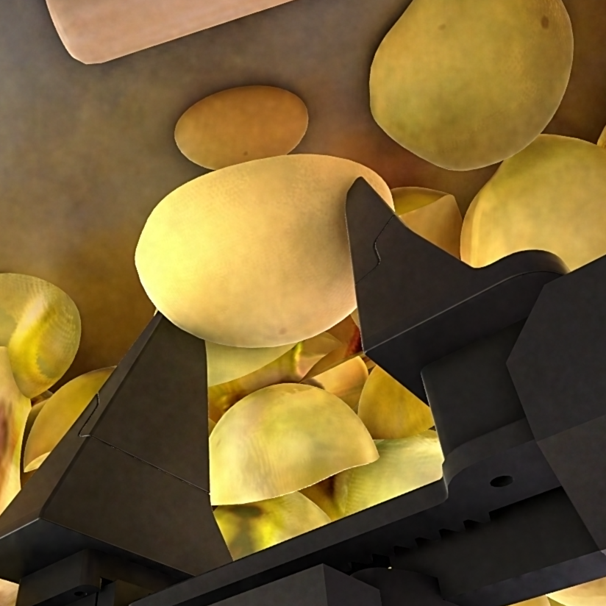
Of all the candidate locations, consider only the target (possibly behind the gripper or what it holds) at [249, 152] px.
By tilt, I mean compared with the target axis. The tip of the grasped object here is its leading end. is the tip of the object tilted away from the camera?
no
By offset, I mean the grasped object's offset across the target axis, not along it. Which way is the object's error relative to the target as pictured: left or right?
Left
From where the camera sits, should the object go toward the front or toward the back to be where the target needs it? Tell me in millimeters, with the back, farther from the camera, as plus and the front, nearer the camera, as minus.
-2.1 mm
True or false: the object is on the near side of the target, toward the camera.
False
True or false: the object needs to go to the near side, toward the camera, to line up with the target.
True
